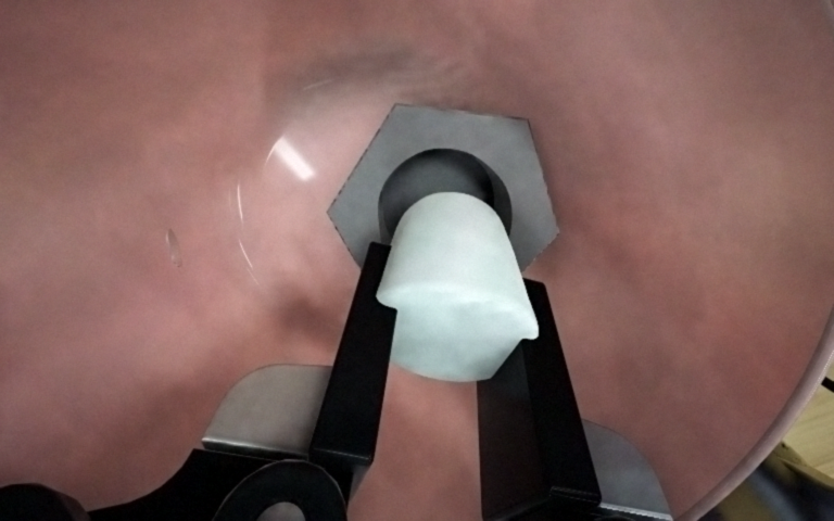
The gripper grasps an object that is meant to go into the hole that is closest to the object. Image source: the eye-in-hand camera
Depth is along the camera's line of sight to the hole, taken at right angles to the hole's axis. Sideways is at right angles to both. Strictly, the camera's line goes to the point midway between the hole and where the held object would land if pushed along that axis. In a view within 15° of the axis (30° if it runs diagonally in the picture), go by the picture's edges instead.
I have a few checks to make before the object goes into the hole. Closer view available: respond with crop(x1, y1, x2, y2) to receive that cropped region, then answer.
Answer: crop(290, 110, 600, 420)
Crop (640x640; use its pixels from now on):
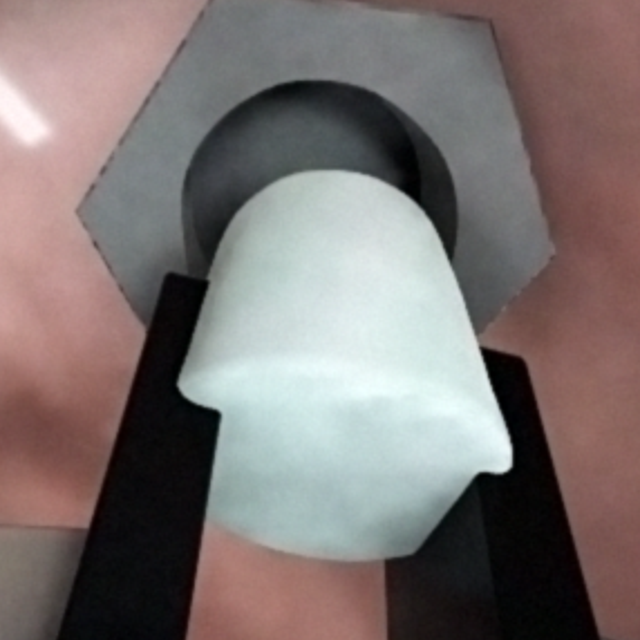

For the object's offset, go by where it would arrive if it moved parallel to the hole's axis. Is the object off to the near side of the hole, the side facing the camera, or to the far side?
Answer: far

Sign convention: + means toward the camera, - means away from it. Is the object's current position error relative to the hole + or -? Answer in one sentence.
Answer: The error is -.

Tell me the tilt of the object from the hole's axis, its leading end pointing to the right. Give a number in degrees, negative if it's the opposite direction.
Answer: 13
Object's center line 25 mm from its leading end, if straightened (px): [372, 381]
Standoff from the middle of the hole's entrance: 5.4 mm

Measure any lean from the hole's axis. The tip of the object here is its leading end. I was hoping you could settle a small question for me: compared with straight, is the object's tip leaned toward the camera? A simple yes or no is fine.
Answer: Yes

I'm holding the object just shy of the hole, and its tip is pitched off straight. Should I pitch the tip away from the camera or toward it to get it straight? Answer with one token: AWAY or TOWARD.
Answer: AWAY
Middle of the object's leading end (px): [330, 273]
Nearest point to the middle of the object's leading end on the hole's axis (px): [328, 249]
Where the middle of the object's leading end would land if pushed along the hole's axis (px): [324, 257]
